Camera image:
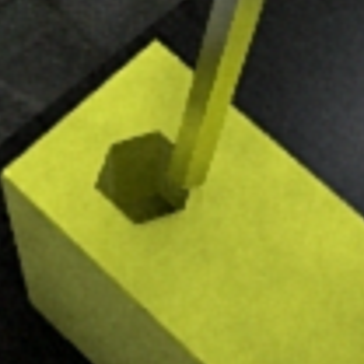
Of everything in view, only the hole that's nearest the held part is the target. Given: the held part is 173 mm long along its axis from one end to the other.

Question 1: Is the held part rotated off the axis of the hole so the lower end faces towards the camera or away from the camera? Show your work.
Lower end at (187, 174)
20 mm back along its center line: (209, 66)
If it were straight, that would be at (190, 83)
The difference has a component of 17.4 px away from the camera
At about 9.47 px/mm, that's 17.4 / 9.47 = 1.8 mm
Its rear end leans asin(1.8 / 20) = 5° that way, so its lower end points towards the camera
So: Towards

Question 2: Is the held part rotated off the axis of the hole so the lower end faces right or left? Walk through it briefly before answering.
Lower end at (187, 174)
20 mm back along its center line: (209, 66)
If it were straight, that would be at (190, 83)
The difference has a component of 19.5 px right
At about 10.81 px/mm, that's 19.5 / 10.81 = 1.8 mm
Its rear end leans asin(1.8 / 20) = 5° that way, so its lower end points left
So: Left

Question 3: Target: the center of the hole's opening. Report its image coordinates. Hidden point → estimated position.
(146, 176)

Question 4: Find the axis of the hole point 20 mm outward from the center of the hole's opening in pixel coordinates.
(144, 86)

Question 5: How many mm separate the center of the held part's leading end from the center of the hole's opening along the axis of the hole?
0.8 mm

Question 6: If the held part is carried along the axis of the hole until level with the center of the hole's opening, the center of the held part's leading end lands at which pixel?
(187, 177)
